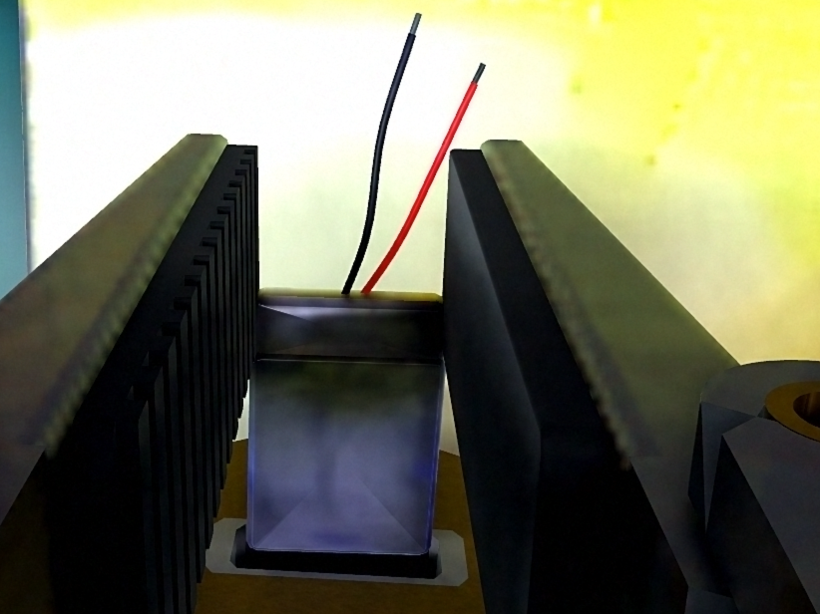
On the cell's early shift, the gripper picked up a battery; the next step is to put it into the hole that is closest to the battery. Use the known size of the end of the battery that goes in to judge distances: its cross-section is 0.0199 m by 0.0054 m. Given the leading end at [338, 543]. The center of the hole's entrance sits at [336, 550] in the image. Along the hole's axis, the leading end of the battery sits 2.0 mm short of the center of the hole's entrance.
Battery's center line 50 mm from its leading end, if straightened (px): [363, 87]
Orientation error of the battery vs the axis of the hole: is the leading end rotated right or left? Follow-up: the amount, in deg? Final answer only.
0 deg
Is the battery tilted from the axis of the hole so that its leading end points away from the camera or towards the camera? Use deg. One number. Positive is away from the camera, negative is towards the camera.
-1
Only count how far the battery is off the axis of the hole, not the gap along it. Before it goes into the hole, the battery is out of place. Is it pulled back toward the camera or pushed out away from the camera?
Pulled back
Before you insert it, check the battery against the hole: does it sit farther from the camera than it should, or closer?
Closer
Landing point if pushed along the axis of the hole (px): [337, 558]
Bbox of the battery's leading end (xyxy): [245, 527, 430, 559]
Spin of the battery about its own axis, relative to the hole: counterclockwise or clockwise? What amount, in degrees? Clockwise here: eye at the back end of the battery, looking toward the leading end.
Counterclockwise, 2 deg
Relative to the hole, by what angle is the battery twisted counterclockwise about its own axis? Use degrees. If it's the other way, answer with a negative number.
+2
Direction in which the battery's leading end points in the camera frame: [-0.05, 0.93, 0.35]
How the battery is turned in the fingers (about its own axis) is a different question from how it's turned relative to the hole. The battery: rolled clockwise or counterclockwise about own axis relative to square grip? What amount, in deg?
Counterclockwise, 2 deg
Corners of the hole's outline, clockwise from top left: [237, 523], [438, 534], [442, 579], [228, 567]
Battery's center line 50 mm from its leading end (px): [361, 84]
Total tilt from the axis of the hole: 1 deg
